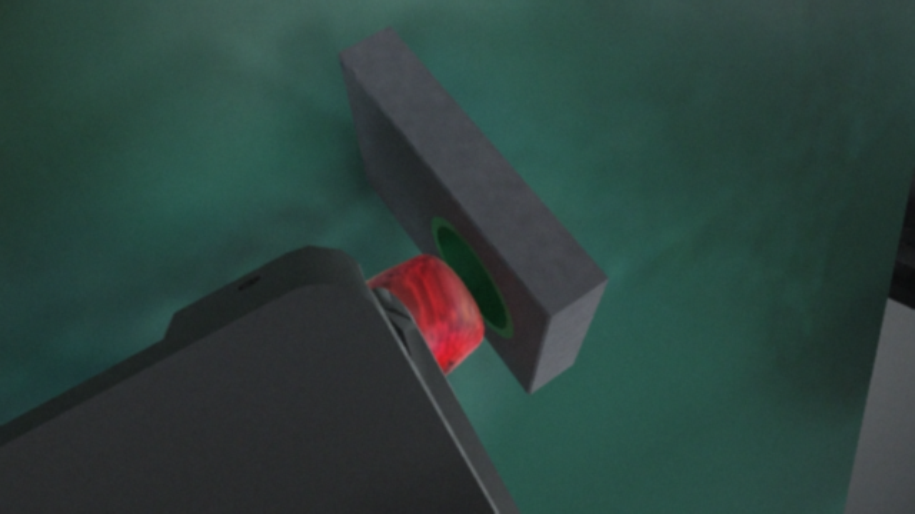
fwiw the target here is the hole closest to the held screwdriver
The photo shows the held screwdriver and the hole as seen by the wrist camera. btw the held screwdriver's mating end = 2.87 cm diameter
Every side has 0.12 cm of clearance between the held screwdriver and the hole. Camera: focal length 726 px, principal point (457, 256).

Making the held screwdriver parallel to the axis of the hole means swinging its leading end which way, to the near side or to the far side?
near side
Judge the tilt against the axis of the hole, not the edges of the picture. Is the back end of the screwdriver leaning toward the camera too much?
Yes
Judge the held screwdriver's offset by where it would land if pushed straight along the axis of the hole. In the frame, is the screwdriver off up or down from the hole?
down
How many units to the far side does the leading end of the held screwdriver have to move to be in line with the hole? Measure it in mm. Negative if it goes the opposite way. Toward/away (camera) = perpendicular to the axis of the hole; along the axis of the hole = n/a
7.5
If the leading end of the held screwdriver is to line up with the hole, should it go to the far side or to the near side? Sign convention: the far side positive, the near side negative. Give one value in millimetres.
7.5
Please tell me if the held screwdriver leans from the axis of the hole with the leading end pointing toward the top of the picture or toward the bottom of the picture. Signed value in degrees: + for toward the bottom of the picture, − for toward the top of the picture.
-1
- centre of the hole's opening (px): (470, 278)
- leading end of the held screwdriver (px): (456, 295)
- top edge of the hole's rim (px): (438, 227)
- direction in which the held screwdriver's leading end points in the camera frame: [0.79, -0.52, 0.32]
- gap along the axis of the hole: 7.4 mm
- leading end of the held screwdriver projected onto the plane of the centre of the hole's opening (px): (480, 279)
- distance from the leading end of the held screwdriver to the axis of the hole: 7.6 mm
